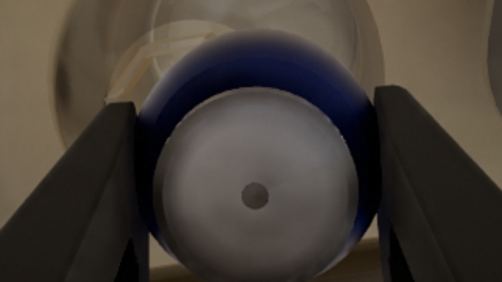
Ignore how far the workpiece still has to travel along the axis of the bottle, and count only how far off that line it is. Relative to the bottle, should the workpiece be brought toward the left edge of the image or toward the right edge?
It should be brought toward the left edge.
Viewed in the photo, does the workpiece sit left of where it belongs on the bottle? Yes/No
No
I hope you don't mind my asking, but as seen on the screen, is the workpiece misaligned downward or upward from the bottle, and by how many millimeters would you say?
Downward, 0.8 mm
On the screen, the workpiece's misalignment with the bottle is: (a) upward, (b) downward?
(b) downward
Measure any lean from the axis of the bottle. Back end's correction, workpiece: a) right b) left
b
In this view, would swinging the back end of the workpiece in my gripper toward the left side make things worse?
No
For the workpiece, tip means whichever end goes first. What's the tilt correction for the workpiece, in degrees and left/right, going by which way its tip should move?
2° right
